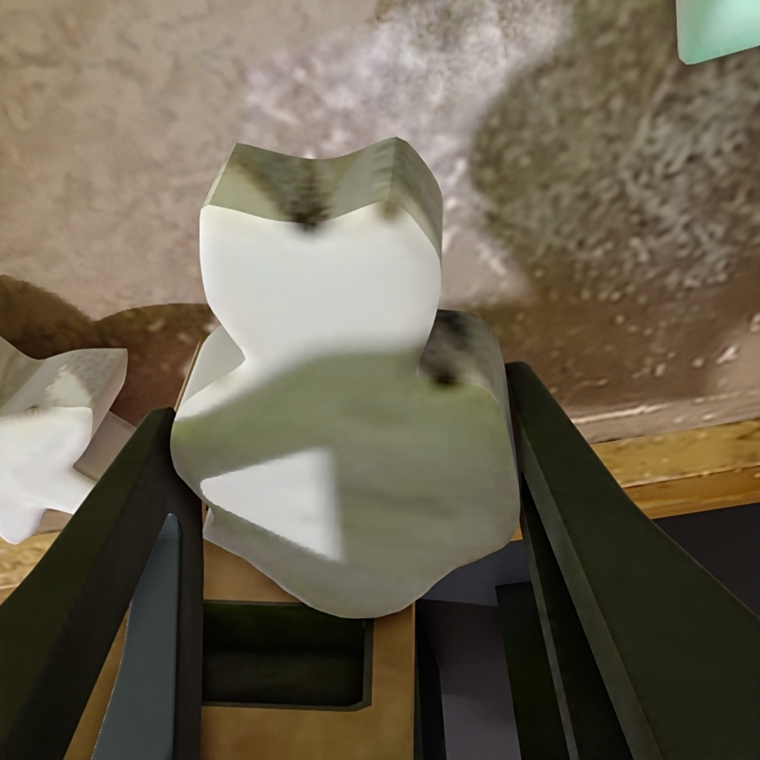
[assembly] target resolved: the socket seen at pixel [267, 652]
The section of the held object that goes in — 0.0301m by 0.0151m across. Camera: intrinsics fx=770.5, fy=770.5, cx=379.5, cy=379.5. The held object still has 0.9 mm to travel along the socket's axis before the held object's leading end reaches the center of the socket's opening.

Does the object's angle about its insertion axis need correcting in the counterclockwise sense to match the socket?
Yes.
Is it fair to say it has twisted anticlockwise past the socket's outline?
No
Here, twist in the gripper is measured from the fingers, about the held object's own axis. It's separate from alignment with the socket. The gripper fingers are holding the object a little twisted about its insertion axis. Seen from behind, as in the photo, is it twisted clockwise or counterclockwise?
Clockwise
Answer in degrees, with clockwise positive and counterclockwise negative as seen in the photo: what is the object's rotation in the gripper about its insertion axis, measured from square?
+9°
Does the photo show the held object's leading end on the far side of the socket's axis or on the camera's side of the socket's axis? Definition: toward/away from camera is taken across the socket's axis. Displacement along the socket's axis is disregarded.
far side
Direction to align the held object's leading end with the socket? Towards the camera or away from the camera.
towards
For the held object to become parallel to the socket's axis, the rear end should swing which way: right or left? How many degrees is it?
1° right
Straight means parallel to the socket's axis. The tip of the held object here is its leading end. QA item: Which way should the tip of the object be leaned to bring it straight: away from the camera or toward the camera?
The tip should be leaned 4° toward the camera.
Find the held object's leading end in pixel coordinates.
x=352, y=583
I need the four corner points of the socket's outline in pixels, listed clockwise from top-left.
x=183, y=602, x=368, y=609, x=361, y=707, x=156, y=699
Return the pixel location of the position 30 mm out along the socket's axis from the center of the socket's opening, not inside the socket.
x=245, y=539
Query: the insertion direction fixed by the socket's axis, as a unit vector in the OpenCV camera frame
[0.01, 0.76, 0.65]
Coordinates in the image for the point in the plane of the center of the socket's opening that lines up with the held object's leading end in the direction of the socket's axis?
x=352, y=586
